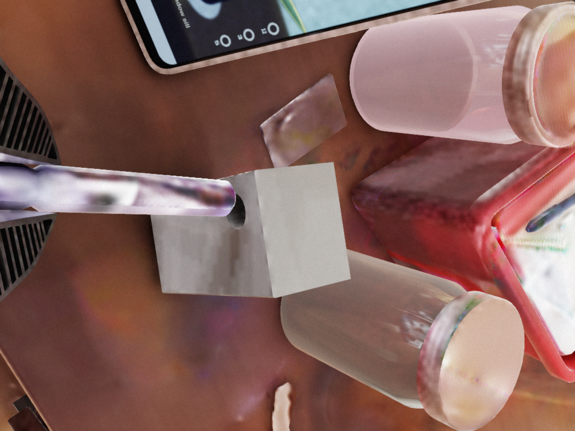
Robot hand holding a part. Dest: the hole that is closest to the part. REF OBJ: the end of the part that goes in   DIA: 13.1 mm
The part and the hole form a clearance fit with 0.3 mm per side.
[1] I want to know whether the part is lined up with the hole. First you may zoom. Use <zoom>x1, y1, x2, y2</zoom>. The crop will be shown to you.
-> <zoom>100, 90, 290, 280</zoom>
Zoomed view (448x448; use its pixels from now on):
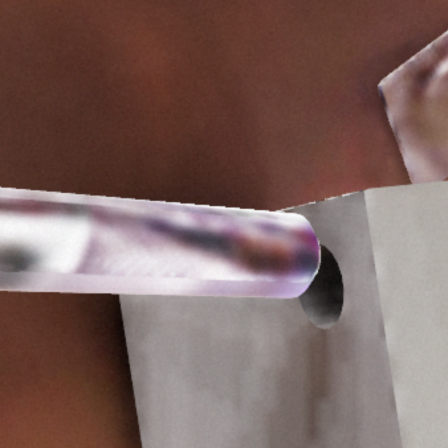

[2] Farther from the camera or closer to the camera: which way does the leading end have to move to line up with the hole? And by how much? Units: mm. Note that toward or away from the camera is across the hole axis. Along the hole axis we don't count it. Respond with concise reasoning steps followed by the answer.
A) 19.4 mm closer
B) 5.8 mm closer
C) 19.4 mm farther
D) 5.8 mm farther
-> Leading end at (305, 256), hole at (319, 286)
Gap along the axis ≈ 5.4 mm
Pushed straight in, it lands at (335, 252)
Its miss has a component of 19.9 px closer to the camera
Scale that way ≈ 3.42 px/mm
Offset = 19.9 / 3.42 = 5.8 mm
Answer: D

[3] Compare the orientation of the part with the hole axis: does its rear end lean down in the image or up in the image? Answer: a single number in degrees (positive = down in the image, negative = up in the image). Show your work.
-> Leading end at (305, 256)
30 mm back along its center line: (132, 246)
If it were straight, that would be at (127, 279)
The difference has a component of 31.9 px up in the image
At about 7.05 px/mm, that's 31.9 / 7.05 = 4.5 mm
Its rear end leans asin(4.5 / 30) = 9° that way, so its leading end points down in the image
Answer: -9

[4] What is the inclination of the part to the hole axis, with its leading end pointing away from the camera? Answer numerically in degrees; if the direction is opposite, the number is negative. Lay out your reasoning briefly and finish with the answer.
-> If it were straight, the part would be seen about 58° from end-on
It's seen about 54° from end-on
Its rear end leans 58 - 54 = 4° closer to the camera, so its leading end points farther from the camera
Answer: 4
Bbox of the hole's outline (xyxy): [296, 242, 343, 328]
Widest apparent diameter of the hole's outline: 86 px
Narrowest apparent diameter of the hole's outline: 46 px
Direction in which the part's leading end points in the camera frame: [0.76, 0.03, 0.65]
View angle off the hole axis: 58°
